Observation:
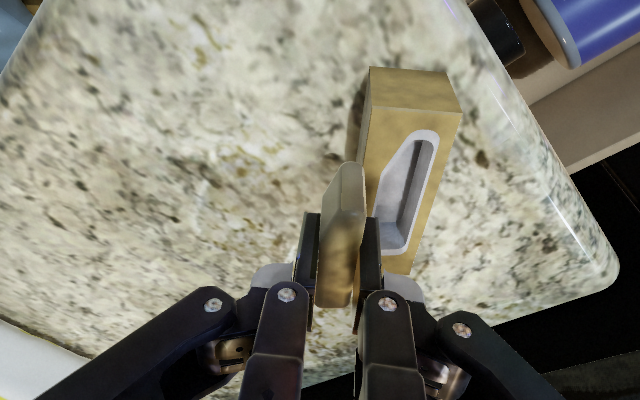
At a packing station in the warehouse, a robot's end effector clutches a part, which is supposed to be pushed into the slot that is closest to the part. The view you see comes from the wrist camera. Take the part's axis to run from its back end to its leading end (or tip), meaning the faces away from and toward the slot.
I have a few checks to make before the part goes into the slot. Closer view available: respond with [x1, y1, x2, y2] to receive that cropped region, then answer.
[160, 10, 480, 330]
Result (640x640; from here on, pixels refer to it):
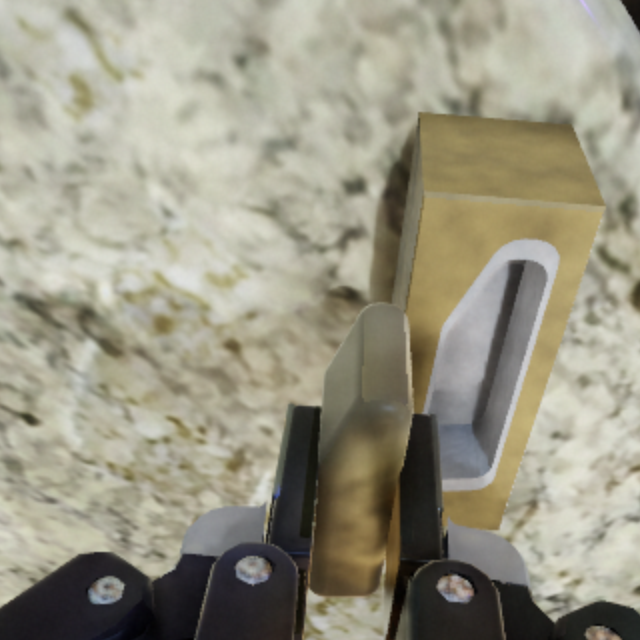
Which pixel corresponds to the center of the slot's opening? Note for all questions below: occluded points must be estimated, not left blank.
(474, 382)
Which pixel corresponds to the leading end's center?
(355, 408)
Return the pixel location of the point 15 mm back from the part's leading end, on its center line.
(352, 465)
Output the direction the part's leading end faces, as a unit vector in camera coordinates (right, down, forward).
[0.07, -0.66, 0.74]
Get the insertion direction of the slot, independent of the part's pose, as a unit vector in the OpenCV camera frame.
[0.07, -0.66, 0.75]
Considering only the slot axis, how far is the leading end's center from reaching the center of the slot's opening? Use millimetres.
1.9 mm
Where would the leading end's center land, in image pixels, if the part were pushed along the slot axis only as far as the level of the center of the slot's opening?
(355, 402)
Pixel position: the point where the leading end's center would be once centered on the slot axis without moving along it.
(475, 389)
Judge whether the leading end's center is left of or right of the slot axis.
Left
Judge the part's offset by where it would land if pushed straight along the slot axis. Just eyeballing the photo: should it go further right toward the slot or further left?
It should go further right.
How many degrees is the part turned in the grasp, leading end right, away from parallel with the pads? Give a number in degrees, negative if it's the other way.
-1
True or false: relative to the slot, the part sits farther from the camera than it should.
True
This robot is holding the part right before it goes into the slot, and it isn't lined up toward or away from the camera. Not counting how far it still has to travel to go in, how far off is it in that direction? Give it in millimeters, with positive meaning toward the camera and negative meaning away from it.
-4.1 mm
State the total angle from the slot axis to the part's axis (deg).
1°
